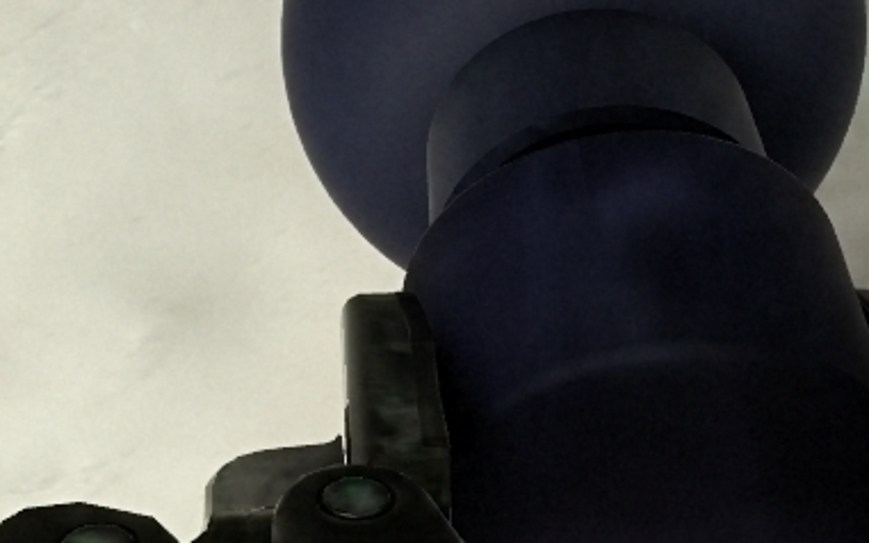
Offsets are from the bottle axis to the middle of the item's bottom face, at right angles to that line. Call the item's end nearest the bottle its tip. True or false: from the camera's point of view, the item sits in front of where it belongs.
True

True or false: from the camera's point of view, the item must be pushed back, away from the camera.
True

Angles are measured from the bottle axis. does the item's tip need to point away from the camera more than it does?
yes

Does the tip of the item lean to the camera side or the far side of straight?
It leans to the camera side, by 10°.
